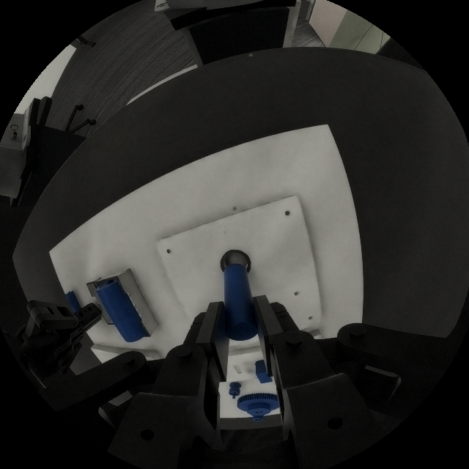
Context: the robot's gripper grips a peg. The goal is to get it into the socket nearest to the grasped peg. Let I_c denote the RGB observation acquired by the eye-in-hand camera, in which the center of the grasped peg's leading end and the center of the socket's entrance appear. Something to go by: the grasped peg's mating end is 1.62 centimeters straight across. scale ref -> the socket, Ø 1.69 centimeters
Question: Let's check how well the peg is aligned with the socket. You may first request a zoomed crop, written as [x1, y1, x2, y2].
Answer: [180, 240, 290, 350]
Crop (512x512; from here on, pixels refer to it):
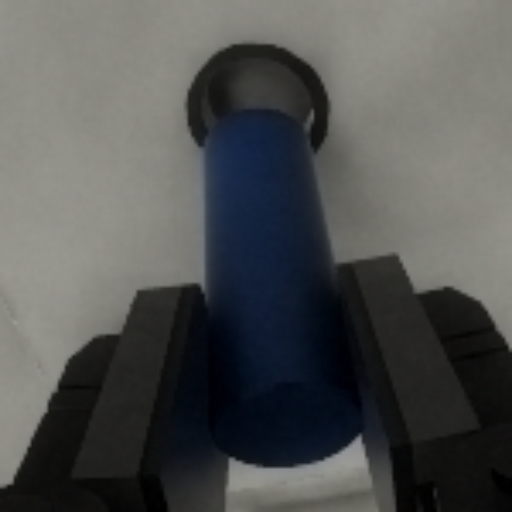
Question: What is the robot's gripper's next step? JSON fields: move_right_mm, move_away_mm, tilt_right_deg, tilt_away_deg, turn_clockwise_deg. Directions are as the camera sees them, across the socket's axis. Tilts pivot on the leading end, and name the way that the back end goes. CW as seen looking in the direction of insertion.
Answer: {"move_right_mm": -1.3, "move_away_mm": -4.4, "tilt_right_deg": -11, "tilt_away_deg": -12, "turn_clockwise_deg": 0}
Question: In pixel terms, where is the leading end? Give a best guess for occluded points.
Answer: (256, 151)
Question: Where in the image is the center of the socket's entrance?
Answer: (256, 112)
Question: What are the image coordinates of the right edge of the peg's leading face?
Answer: (309, 156)
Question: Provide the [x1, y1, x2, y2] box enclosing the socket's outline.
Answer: [200, 58, 313, 163]
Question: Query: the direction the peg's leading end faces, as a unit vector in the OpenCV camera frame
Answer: [-0.06, -0.41, 0.91]
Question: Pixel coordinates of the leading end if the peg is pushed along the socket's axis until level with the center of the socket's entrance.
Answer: (259, 140)
